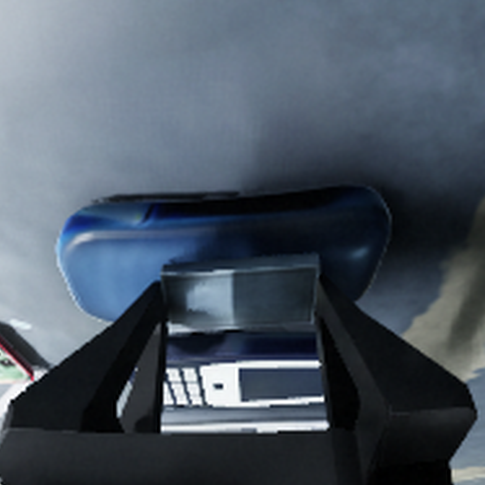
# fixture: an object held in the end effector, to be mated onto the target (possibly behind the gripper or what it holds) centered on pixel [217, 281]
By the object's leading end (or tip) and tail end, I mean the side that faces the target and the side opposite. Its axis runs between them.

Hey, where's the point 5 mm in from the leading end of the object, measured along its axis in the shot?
(238, 300)
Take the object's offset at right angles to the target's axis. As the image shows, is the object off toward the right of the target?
Yes
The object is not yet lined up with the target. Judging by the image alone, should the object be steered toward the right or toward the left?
Toward the left
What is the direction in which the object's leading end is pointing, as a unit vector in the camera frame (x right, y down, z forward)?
[0.03, -0.76, 0.64]
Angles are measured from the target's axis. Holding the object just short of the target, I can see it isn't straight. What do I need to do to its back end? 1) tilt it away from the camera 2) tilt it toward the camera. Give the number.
1
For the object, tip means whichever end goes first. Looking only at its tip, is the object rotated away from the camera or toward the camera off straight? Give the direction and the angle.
Away from the camera, 6°
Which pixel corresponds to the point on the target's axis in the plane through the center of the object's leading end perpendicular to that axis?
(217, 288)
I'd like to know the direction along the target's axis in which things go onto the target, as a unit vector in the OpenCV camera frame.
[0.03, -0.83, 0.56]
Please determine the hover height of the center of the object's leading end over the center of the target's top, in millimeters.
2.9 mm
